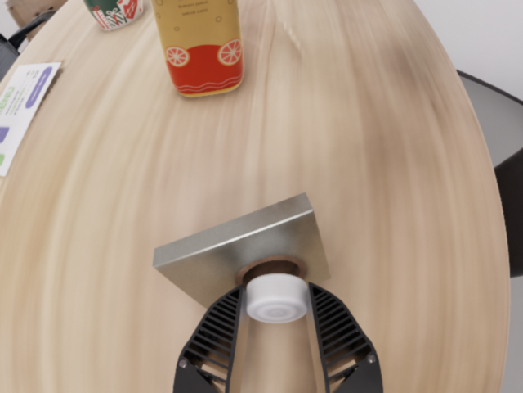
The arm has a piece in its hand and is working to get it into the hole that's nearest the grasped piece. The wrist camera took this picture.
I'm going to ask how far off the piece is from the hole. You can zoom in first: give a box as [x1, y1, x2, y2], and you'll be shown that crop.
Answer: [230, 190, 350, 310]
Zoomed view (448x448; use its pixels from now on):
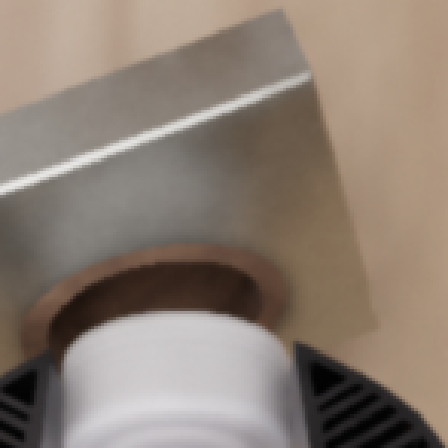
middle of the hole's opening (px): x=156, y=325
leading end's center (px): x=175, y=369
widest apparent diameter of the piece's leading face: 225 px
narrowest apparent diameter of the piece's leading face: 110 px
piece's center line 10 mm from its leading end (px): x=176, y=433
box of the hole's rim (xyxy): [47, 261, 262, 379]
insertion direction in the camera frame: [-0.17, -0.64, 0.75]
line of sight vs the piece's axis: 60 degrees
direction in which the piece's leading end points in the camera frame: [0.02, -0.64, 0.77]
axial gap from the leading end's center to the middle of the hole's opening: 9 mm
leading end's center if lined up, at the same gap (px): x=169, y=379
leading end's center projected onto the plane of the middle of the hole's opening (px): x=162, y=315
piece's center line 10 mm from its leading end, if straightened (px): x=191, y=433
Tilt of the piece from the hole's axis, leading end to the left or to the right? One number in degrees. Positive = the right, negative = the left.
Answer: 11
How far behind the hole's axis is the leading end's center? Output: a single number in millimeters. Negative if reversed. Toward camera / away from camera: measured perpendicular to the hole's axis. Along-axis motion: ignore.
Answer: -2
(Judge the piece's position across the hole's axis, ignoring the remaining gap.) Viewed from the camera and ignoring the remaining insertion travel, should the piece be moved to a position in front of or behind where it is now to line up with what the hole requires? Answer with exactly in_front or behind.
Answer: behind
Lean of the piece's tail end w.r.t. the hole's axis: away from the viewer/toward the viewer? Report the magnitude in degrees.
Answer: 2 degrees toward
